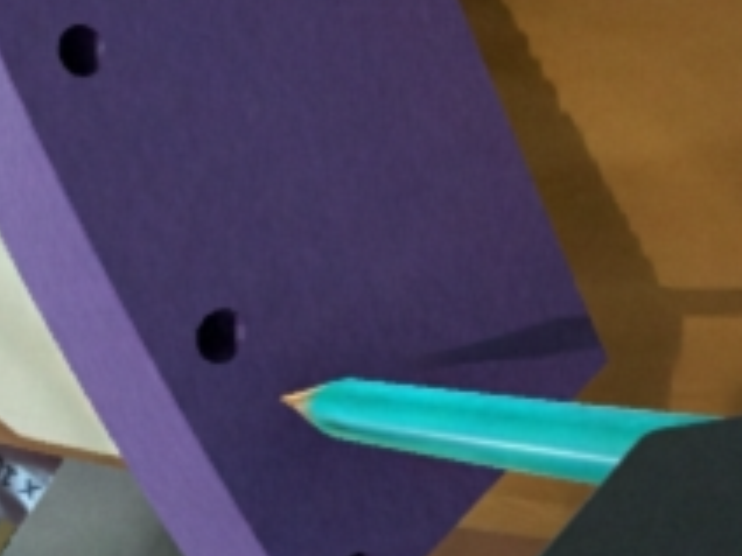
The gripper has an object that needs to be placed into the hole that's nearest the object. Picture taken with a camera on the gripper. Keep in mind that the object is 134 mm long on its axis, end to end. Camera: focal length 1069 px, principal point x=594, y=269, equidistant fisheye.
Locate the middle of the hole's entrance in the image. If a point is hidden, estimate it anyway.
x=221, y=336

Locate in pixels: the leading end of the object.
x=283, y=398

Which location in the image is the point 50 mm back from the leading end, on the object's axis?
x=557, y=438

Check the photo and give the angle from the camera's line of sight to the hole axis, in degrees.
32.0°

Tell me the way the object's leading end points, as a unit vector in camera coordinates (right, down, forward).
[-0.74, 0.01, 0.68]

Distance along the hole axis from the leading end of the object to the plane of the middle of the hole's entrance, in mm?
9 mm

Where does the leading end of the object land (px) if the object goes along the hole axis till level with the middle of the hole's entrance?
x=245, y=397

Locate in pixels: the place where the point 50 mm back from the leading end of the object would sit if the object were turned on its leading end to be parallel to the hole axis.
x=583, y=398

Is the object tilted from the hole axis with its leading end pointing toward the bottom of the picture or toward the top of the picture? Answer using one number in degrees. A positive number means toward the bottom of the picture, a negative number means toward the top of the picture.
-4.1

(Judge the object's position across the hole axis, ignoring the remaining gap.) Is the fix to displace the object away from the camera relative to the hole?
No

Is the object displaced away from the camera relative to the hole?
Yes

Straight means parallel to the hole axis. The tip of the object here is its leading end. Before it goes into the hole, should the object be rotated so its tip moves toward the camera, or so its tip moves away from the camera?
It should be rotated so its tip moves toward the camera.

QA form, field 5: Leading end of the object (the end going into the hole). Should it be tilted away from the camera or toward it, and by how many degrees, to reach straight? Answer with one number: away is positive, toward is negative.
-4.6°
